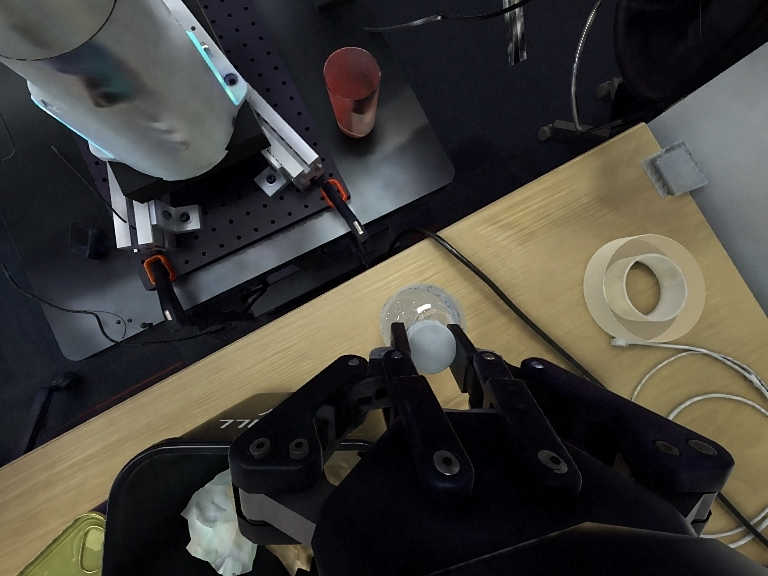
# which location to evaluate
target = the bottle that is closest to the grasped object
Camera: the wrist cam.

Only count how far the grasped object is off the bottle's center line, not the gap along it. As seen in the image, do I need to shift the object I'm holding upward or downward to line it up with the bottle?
upward

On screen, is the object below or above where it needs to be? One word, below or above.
below

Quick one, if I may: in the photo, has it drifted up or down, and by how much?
Down, 7.8 mm

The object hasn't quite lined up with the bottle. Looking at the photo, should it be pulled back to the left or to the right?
It should be pulled back to the right.
